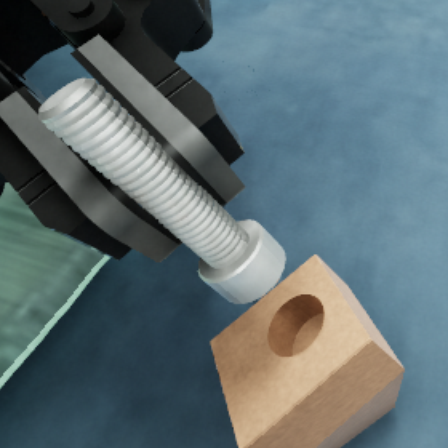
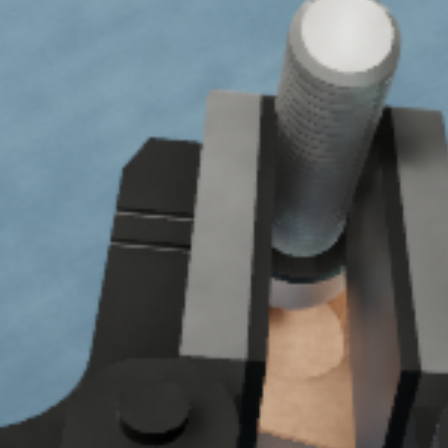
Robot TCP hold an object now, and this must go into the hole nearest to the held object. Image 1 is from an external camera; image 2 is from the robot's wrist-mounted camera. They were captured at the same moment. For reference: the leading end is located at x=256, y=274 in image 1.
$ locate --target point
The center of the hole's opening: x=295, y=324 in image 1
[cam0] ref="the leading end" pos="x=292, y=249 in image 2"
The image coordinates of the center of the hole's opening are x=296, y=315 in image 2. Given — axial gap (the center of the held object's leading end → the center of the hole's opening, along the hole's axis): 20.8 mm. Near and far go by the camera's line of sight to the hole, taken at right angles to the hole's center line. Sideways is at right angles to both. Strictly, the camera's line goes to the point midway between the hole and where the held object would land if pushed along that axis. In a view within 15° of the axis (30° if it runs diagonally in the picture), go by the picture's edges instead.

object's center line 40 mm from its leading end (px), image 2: x=333, y=85
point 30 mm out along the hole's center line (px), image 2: x=337, y=232
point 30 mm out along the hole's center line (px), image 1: x=214, y=263
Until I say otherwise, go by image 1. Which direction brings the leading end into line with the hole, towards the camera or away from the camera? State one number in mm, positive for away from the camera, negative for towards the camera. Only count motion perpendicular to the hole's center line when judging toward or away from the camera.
2
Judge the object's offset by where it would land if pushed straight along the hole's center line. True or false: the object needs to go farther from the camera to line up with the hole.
True
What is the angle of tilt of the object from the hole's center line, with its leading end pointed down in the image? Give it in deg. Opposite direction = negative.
3
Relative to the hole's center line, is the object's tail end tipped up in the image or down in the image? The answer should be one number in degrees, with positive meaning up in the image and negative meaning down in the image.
3
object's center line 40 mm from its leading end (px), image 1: x=113, y=141
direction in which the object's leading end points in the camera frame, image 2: [-0.16, 0.38, 0.91]
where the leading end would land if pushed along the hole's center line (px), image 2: x=268, y=305
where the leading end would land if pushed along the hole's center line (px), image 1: x=308, y=315
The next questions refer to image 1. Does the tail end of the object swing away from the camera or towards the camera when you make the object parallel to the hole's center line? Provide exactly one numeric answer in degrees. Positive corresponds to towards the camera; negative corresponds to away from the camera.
-1
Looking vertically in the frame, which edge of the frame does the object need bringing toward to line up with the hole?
The bottom edge
